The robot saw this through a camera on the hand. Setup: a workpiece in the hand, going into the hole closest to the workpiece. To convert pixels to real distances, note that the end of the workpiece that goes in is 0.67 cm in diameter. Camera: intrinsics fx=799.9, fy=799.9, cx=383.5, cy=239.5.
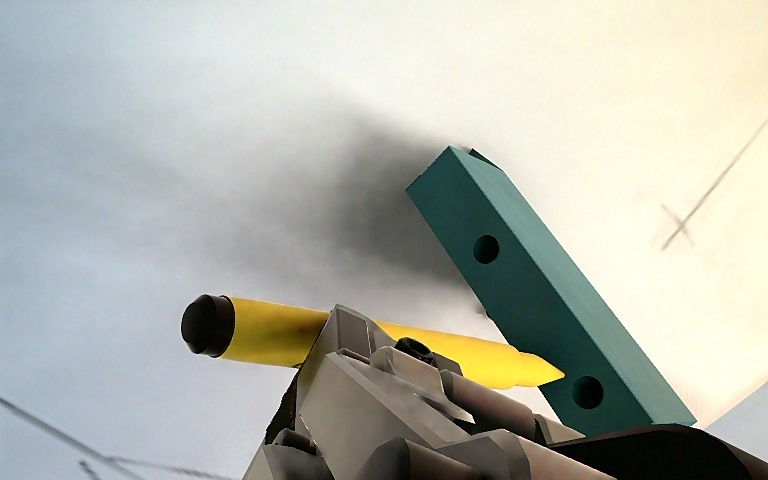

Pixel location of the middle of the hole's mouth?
(587, 392)
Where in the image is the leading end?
(563, 375)
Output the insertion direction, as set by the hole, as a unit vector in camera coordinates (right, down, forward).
[0.60, 0.17, 0.78]
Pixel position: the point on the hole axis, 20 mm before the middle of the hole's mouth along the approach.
(550, 390)
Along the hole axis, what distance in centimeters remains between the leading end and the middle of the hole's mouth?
0.24 cm
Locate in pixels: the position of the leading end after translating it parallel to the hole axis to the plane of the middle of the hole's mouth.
(568, 375)
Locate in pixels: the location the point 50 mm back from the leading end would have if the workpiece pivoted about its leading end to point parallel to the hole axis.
(450, 366)
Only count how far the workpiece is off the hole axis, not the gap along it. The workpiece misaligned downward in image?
No
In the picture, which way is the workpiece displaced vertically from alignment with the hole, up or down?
Up
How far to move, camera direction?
5.0 mm toward the camera.
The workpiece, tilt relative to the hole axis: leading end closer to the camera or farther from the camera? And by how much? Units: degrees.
Closer, 10.6°
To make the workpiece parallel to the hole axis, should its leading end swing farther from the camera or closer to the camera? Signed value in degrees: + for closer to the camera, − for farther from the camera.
-10.6
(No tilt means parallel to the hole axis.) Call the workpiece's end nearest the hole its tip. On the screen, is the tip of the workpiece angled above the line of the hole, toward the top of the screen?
No
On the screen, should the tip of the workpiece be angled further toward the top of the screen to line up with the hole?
Yes
